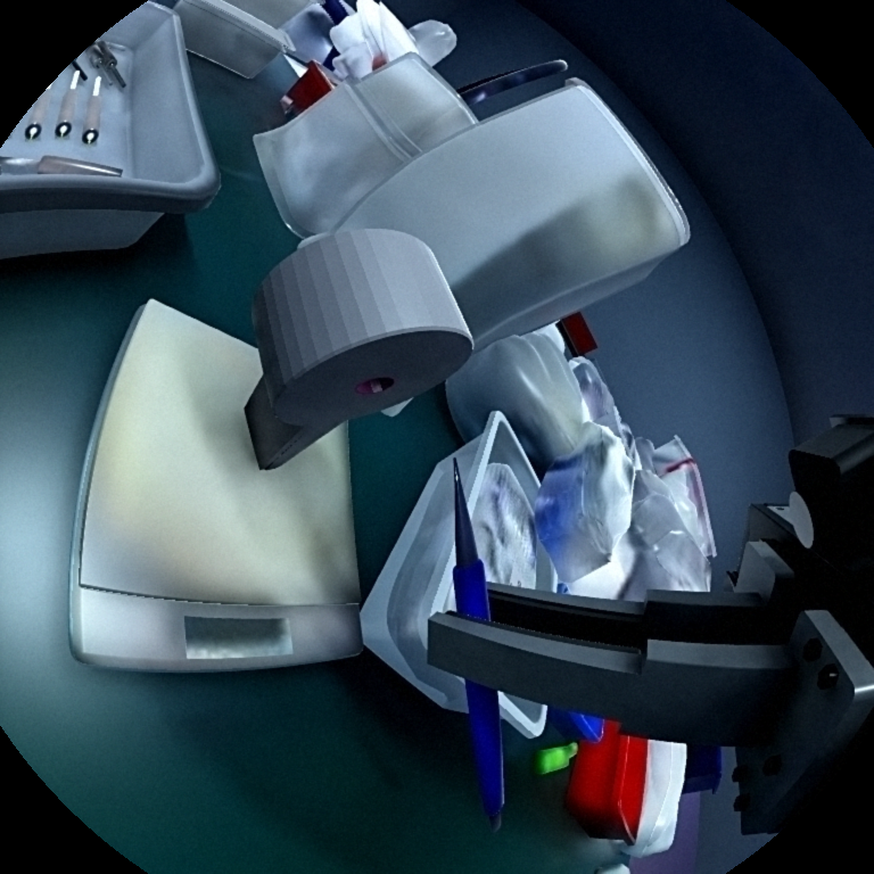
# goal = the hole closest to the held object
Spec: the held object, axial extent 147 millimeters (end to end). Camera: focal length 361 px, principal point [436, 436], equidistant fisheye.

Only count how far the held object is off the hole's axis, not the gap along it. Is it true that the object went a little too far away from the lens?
Yes
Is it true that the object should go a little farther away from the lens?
No
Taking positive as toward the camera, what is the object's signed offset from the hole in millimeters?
-4.3 mm
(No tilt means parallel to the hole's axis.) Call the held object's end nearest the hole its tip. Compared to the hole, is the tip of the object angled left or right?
Right.
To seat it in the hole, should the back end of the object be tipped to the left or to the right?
right
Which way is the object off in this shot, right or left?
It's off to the right.
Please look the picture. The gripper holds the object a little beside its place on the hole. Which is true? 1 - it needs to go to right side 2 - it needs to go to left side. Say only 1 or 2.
2
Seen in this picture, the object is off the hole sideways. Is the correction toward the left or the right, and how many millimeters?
Toward the left, 10.8 mm
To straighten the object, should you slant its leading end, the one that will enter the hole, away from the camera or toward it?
away
